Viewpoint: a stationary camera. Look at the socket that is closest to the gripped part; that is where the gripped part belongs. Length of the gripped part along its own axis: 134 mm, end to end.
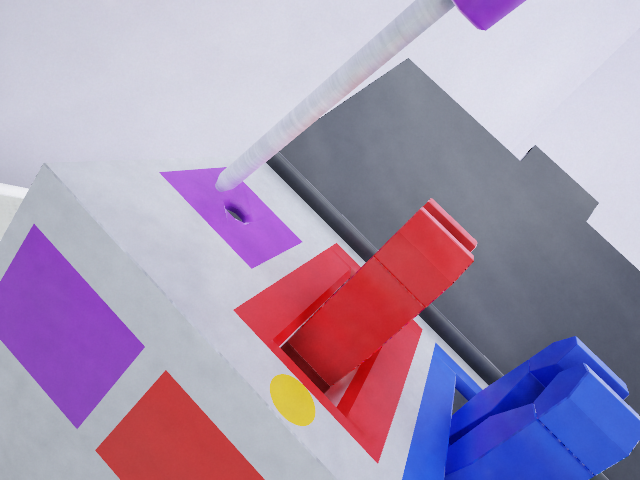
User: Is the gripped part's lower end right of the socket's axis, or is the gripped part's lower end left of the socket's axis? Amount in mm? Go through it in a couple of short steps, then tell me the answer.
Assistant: Leading end at (219, 187), socket at (238, 210)
Gap along the axis ≈ 5.5 mm
Pushed straight in, it lands at (207, 203)
Its miss has a component of 29.1 px left
Scale that way ≈ 3.77 px/mm
Offset = 29.1 / 3.77 = 7.7 mm
=> left, 7.7 mm
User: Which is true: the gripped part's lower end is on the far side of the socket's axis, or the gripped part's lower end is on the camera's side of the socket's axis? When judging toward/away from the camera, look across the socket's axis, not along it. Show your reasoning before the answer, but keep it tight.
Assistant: Leading end at (219, 187), socket at (238, 210)
Gap along the axis ≈ 5.5 mm
Pushed straight in, it lands at (207, 203)
Its miss has a component of 12.6 px towards the camera
Scale that way ≈ 1.62 px/mm
Offset = 12.6 / 1.62 = 7.8 mm
=> camera's side
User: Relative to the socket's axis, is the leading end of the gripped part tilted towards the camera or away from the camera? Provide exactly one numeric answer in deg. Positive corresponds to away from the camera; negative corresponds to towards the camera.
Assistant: +20
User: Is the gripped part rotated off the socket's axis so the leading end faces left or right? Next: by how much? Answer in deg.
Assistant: left, 9°
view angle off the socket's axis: 65°
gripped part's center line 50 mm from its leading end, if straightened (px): (346, 21)
